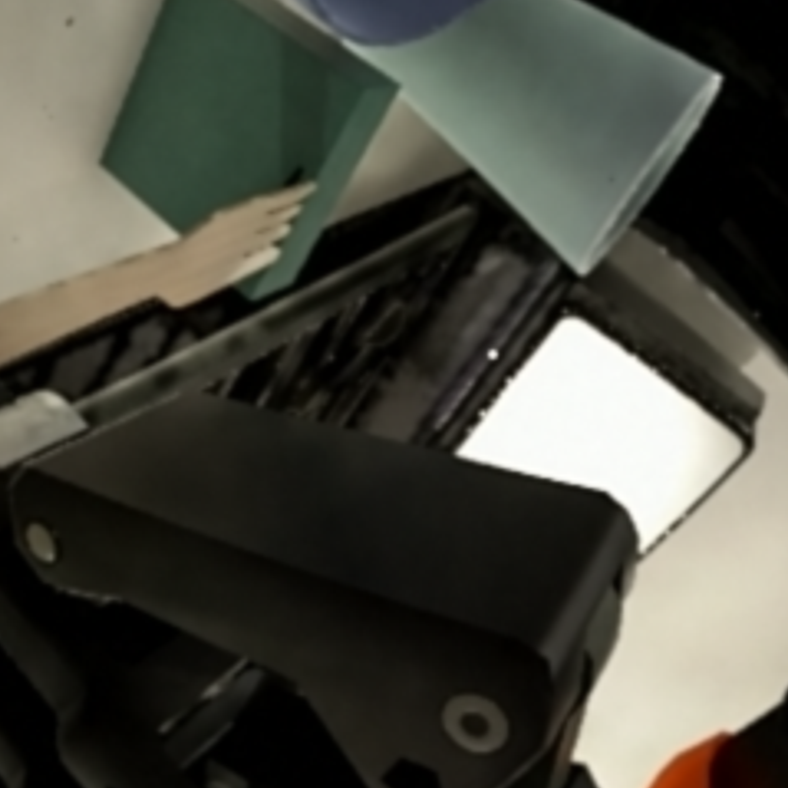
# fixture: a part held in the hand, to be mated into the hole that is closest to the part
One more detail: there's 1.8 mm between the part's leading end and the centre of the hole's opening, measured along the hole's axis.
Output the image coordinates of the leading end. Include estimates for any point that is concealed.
(293, 219)
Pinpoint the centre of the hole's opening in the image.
(277, 207)
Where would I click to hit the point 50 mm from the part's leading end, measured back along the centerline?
(178, 264)
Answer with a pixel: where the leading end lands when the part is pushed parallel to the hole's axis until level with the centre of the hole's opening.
(297, 218)
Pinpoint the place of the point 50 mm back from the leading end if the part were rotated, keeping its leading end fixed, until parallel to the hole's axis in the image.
(170, 259)
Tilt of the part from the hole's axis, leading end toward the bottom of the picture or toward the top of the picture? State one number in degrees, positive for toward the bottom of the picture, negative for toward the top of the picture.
-2
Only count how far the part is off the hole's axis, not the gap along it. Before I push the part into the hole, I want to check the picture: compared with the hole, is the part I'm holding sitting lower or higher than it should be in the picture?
lower
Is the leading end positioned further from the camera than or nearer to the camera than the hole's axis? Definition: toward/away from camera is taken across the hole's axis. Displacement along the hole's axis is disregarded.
Nearer
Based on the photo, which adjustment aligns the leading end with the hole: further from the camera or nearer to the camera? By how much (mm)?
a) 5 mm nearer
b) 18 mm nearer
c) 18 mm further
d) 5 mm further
d
